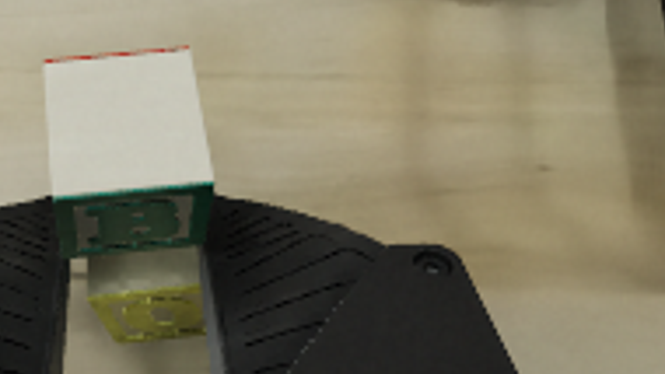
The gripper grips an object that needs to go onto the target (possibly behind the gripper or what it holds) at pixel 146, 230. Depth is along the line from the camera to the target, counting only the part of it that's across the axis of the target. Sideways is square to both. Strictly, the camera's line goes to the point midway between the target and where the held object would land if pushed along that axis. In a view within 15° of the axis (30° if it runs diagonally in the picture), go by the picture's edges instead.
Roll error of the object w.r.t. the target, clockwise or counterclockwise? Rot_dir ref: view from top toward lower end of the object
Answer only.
counterclockwise
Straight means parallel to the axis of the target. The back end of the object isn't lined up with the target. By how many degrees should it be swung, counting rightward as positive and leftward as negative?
-10°
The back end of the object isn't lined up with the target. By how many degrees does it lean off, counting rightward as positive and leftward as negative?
+10°
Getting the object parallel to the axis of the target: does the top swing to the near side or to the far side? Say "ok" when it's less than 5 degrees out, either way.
far side
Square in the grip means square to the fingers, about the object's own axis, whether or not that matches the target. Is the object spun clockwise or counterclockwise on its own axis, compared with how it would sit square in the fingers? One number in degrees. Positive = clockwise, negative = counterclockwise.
-5
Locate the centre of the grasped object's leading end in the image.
(125, 186)
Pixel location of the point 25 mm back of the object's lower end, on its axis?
(125, 129)
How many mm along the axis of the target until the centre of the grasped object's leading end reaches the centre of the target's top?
20.3 mm
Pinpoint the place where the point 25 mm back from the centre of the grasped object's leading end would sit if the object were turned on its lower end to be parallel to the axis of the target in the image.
(96, 122)
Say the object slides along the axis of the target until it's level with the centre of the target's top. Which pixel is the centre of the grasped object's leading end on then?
(145, 228)
